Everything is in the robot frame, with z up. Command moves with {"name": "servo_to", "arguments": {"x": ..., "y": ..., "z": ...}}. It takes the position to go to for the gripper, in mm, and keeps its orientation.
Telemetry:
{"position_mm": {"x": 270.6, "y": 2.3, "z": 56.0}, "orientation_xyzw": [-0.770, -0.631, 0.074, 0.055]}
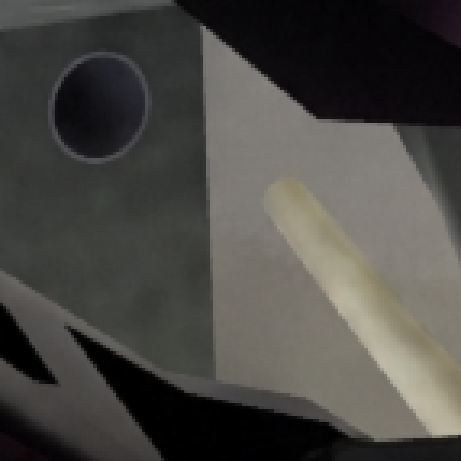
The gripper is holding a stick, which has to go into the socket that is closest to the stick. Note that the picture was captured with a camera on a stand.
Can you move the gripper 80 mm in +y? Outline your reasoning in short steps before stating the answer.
Now at {"x": 270.6, "y": 2.3, "z": 56.0}
Move by {"x": 0.0, "y": 80.0, "z": 0.0}
x: 270.6 + 0.0 = 270.6
y: 2.3 + 80.0 = 82.3
z: 56.0 + 0.0 = 56.0
Answer: {"name": "servo_to", "arguments": {"x": 270.6, "y": 82.3, "z": 56.0}}
